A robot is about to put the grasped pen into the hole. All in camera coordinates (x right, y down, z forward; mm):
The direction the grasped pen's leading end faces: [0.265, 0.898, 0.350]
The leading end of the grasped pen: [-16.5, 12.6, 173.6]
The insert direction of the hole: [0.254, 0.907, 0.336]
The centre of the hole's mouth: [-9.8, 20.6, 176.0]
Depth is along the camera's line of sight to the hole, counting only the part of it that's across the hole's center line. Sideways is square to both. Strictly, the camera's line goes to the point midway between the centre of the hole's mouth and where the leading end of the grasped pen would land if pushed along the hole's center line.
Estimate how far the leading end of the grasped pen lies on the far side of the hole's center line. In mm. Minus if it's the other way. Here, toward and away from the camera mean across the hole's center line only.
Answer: 1.4
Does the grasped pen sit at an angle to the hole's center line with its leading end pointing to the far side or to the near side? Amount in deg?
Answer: Far side, 1°
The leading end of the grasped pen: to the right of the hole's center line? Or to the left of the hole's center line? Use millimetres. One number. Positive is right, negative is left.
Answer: -4.2
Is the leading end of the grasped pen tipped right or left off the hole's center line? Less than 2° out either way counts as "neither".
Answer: neither
